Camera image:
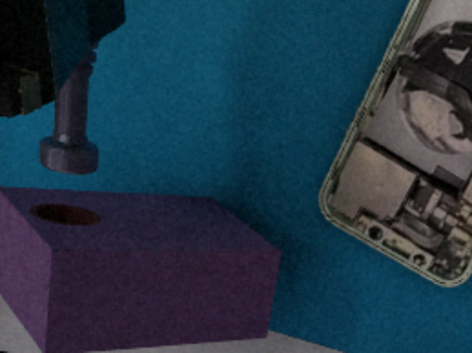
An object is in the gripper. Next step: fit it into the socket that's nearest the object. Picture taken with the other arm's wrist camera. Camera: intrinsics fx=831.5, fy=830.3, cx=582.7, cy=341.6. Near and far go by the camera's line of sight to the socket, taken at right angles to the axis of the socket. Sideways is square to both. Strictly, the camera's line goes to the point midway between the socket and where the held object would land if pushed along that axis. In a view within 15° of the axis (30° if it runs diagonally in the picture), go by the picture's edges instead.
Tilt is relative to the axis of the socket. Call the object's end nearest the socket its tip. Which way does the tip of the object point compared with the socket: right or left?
Right
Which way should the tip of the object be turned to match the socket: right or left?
Left
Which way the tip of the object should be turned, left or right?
It should be turned to the left.
